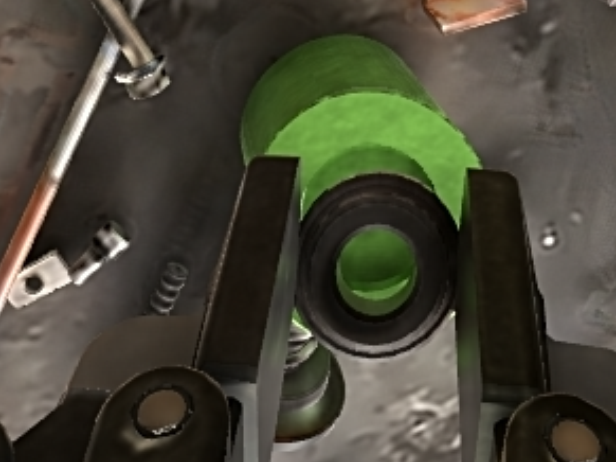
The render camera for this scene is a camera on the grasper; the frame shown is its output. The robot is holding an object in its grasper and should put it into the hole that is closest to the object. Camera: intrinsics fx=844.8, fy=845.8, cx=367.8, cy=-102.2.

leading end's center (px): (376, 258)
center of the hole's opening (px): (368, 216)
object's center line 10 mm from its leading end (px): (376, 272)
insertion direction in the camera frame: [0.02, 0.17, 0.98]
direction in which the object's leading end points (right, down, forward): [0.02, 0.23, 0.97]
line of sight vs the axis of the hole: 10.8°
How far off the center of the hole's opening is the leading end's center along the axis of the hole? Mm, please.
Can't tell exactly from nearly end-on: about 20 to 38 mm. A look from the side would help.
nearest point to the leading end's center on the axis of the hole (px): (365, 258)
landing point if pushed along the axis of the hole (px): (378, 217)
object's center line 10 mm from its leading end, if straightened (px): (376, 276)
